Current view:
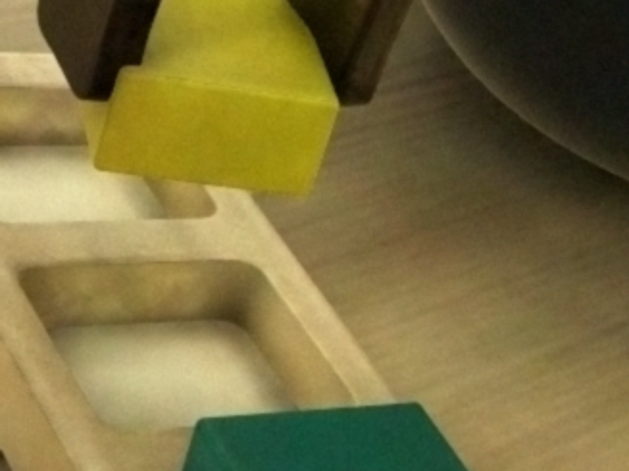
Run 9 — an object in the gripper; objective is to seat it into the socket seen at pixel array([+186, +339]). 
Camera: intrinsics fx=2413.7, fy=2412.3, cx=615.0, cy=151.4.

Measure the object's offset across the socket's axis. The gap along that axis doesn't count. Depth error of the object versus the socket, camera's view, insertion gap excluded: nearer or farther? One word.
farther
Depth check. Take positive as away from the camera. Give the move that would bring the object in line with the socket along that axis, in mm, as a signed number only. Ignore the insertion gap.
-18.6
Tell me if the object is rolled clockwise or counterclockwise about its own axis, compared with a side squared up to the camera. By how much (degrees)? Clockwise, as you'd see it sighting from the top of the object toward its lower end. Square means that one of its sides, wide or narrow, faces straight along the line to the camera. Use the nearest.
17° counterclockwise
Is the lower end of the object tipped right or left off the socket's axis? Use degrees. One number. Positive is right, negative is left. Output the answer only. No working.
-1
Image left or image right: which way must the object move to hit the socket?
Image right
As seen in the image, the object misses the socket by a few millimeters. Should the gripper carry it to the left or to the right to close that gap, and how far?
To the right, 8.5 mm
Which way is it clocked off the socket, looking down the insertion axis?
Clockwise
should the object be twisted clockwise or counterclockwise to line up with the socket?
counterclockwise
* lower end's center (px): (185, 127)
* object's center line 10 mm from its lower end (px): (203, 69)
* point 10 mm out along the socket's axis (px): (202, 282)
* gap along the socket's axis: 23.6 mm
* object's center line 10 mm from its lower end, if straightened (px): (201, 68)
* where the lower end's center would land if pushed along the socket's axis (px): (148, 259)
